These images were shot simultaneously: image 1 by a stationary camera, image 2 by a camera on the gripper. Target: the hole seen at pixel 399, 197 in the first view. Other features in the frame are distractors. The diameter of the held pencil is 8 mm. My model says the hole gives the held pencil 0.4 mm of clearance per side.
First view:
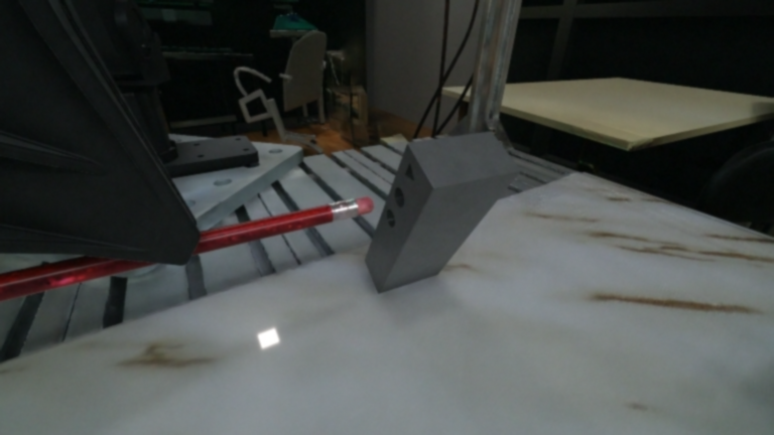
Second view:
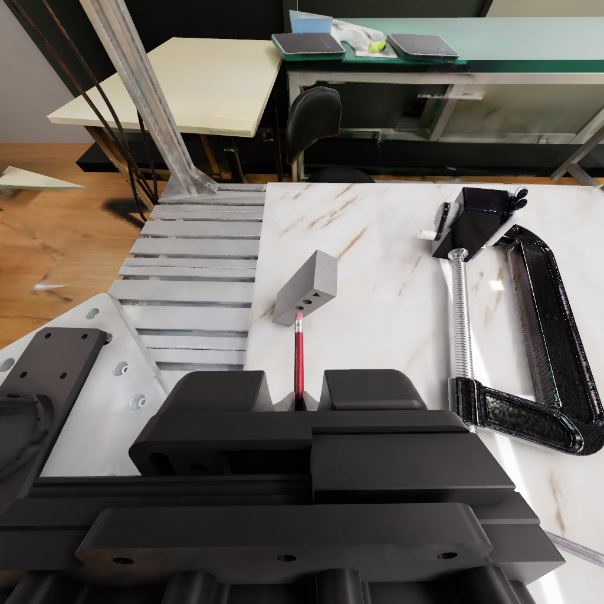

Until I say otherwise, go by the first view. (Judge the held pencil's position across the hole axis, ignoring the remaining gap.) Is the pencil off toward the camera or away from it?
away
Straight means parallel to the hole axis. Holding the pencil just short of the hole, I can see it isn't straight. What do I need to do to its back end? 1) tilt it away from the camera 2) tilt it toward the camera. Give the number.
1
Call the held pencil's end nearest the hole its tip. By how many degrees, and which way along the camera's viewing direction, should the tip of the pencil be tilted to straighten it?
6.8° toward the camera
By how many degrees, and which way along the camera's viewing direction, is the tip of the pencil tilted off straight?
6.8° away from the camera
